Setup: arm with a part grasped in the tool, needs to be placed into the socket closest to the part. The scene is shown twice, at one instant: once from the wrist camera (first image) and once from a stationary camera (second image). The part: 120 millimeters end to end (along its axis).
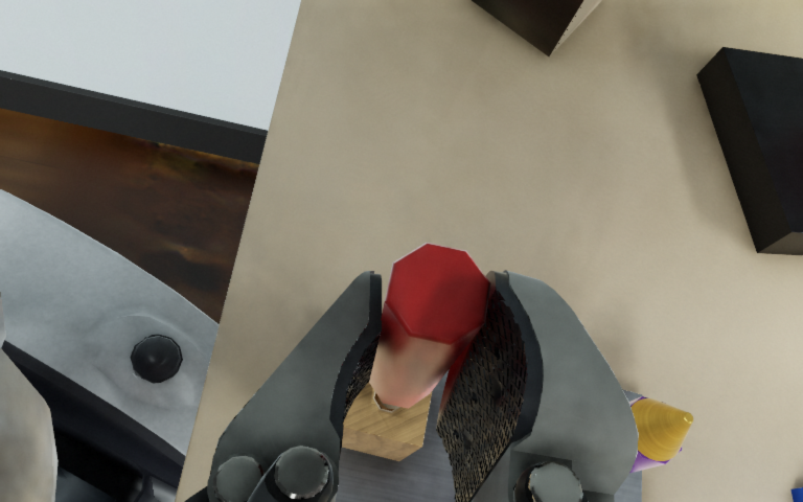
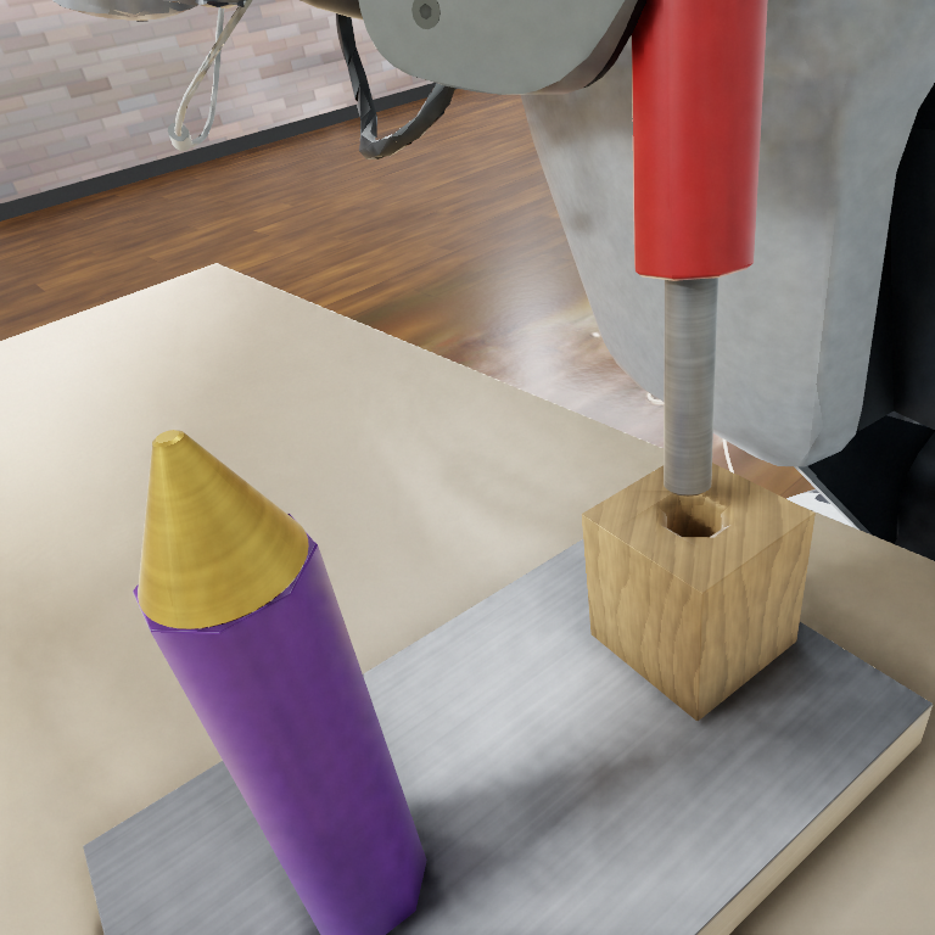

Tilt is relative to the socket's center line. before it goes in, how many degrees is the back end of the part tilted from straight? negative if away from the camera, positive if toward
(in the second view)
-10°
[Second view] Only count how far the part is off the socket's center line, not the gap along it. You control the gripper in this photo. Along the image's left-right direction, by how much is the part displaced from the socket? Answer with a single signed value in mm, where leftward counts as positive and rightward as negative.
+1.4 mm
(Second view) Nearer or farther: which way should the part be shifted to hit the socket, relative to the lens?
Nearer
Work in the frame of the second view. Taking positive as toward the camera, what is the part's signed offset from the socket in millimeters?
-1.4 mm
